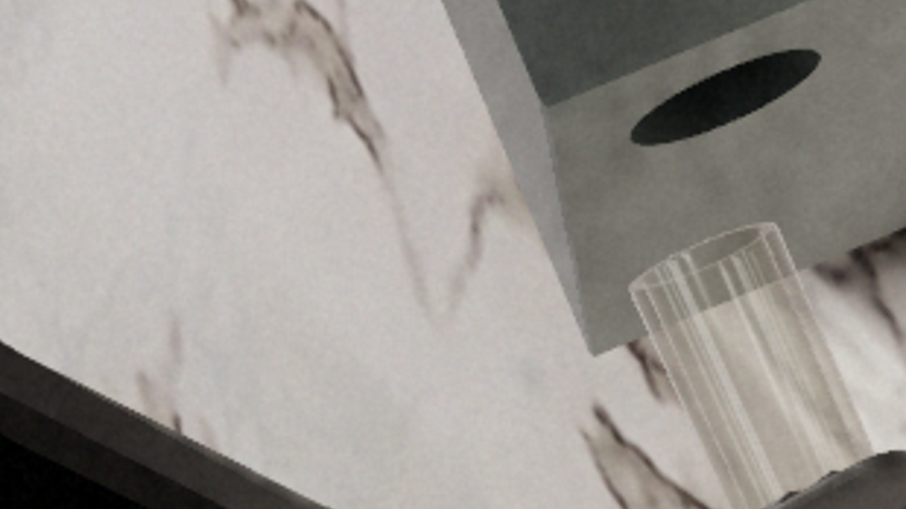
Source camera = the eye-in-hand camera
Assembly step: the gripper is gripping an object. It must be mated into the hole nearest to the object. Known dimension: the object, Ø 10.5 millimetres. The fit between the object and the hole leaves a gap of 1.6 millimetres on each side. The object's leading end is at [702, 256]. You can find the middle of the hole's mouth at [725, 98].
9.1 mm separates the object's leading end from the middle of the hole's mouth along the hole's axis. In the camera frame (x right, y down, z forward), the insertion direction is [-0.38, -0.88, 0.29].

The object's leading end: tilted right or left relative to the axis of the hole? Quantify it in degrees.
0°
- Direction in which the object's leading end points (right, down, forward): [-0.39, -0.88, 0.27]
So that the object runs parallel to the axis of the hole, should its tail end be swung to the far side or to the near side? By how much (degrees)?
Near side, 1°
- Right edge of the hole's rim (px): [820, 55]
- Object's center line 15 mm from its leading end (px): [797, 469]
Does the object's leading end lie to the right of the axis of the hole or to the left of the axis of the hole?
Left
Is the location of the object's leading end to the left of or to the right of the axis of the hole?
Left
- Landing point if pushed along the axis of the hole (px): [648, 132]
